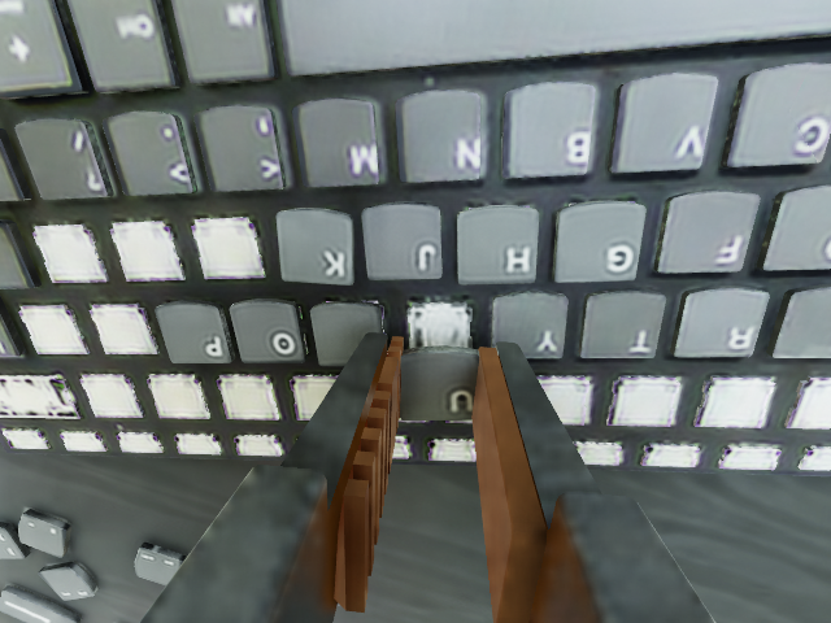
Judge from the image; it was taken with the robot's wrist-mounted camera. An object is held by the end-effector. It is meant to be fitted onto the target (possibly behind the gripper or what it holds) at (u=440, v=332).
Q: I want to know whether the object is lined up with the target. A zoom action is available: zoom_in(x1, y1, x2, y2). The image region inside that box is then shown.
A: zoom_in(370, 280, 550, 460)
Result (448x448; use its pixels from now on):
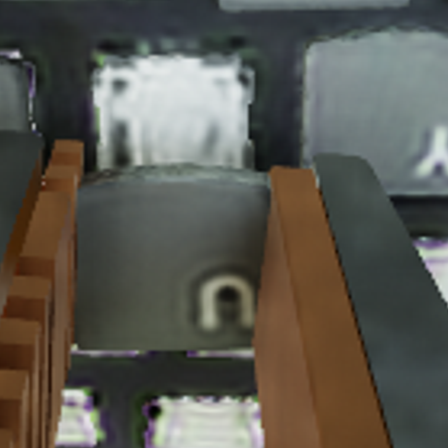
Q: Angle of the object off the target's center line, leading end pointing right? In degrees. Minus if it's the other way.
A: -1
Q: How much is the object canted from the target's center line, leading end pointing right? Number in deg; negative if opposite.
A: -1
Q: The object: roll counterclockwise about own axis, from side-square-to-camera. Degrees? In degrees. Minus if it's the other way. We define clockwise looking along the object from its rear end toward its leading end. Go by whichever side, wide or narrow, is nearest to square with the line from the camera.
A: 4
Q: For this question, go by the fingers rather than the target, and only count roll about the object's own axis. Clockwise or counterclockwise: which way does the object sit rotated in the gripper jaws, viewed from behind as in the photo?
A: Counterclockwise
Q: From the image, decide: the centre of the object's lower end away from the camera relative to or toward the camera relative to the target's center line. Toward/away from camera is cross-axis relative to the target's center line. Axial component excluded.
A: away
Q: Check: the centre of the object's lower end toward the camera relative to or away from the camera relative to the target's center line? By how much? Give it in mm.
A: away, 2.9 mm
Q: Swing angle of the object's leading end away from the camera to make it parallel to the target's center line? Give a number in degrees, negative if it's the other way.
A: 3
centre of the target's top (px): (174, 131)
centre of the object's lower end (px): (169, 253)
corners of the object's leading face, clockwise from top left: (58, 166), (273, 160), (274, 333), (77, 335)
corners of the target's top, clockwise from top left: (91, 61), (253, 58), (254, 198), (100, 199)
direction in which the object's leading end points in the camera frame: [0.07, -0.43, 0.90]
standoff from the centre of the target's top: 15.0 mm
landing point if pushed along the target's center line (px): (176, 161)
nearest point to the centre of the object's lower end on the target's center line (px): (167, 218)
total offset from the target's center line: 2.9 mm
